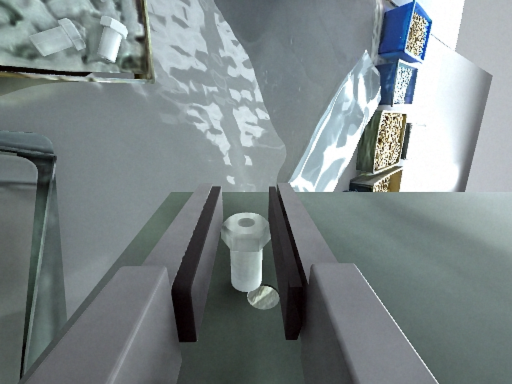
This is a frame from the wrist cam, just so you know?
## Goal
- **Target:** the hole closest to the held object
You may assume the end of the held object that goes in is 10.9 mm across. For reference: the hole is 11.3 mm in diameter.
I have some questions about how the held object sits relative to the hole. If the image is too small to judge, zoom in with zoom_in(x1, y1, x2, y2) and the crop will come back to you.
zoom_in(170, 200, 320, 350)
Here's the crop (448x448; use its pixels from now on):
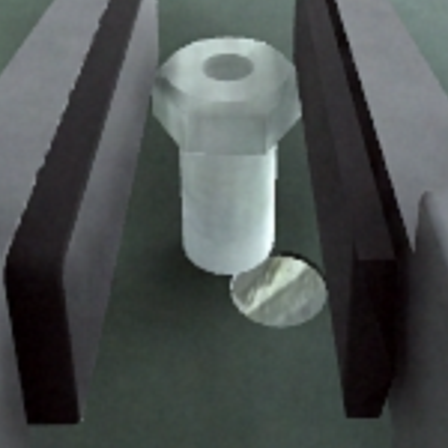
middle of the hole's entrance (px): (279, 286)
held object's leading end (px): (228, 243)
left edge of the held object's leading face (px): (183, 243)
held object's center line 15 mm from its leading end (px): (228, 142)
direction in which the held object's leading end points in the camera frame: [-0.01, 0.92, 0.40]
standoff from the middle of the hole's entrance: 0.2 cm
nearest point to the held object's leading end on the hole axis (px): (279, 274)
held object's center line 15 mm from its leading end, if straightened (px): (226, 142)
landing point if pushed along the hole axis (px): (228, 255)

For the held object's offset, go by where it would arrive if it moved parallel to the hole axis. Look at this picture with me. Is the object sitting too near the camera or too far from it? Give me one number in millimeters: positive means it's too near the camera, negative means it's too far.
-5 mm

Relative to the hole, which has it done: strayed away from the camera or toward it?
away

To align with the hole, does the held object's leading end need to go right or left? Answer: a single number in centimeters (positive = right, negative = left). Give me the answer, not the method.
0.6

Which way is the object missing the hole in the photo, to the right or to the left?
It's missing it to the left.

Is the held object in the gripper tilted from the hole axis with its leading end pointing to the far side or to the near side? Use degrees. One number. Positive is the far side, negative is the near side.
0.1

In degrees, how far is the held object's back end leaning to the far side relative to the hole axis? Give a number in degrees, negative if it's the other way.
-0.1
